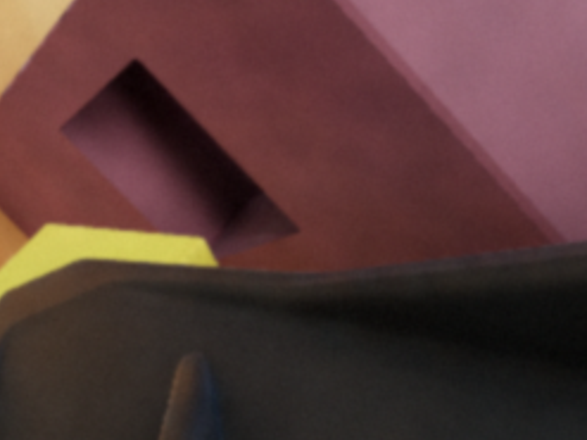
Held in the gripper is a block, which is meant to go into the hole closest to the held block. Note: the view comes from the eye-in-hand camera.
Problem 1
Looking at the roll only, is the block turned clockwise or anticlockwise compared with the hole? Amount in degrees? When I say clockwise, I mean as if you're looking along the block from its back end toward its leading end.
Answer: Clockwise, 24°
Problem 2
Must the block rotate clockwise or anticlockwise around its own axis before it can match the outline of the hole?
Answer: Anticlockwise
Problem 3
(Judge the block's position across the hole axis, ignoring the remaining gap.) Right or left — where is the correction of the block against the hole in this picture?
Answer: Left
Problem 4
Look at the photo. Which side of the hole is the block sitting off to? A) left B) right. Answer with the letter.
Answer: B
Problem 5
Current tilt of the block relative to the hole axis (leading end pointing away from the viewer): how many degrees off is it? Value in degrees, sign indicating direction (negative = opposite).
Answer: 6
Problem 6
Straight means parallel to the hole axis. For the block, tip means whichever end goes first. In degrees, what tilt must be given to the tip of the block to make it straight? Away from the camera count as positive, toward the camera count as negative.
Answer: -6°
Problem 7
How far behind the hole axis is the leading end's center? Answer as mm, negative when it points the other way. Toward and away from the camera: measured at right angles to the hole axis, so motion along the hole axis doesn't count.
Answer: -7.6
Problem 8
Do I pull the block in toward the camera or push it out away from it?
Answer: Push it out away from the camera, 7.6 mm.
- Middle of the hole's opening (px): (168, 175)
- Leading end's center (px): (167, 314)
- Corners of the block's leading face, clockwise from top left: (45, 221), (205, 235), (299, 414), (140, 372)
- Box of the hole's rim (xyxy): [58, 56, 302, 267]
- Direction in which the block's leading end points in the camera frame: [0.58, -0.61, 0.54]
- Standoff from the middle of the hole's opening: 19.9 mm
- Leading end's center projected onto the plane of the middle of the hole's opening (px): (250, 210)
